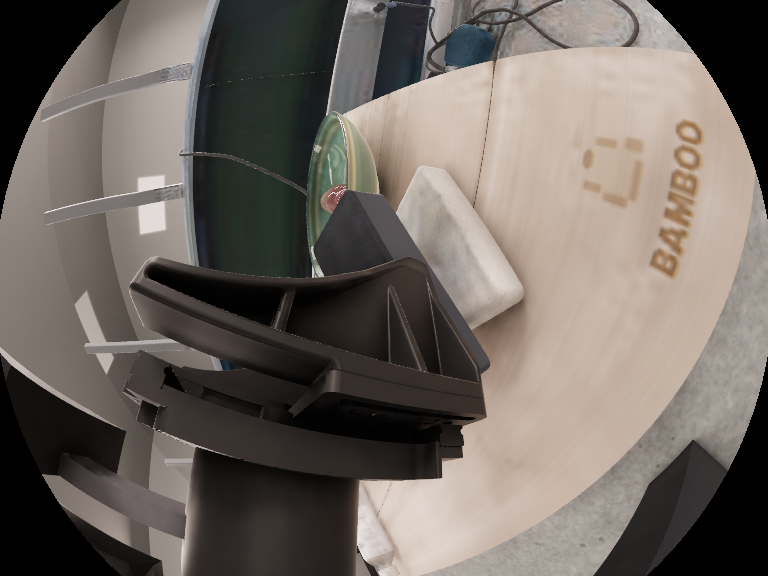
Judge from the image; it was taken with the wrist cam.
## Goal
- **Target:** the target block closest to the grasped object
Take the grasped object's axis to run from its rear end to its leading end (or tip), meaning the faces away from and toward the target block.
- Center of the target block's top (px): [428, 253]
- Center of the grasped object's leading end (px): [402, 293]
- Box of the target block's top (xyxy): [388, 166, 492, 337]
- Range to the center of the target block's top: 16.8 cm
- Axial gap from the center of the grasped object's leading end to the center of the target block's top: 18.8 mm
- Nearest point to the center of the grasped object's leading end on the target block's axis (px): [402, 253]
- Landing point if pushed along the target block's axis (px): [428, 291]
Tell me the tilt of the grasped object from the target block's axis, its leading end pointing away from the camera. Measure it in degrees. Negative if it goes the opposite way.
16
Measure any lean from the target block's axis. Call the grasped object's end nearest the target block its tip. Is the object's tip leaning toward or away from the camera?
It's leaning away from the camera.
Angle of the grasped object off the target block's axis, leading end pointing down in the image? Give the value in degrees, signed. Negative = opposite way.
-2
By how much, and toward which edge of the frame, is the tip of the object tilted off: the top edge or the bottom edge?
2° toward the top edge
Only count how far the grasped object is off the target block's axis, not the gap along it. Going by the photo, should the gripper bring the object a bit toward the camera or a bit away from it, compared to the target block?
A bit toward the camera, 1.9 mm.
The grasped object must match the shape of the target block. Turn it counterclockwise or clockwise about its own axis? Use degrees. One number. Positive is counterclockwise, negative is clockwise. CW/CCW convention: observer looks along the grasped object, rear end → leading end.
0
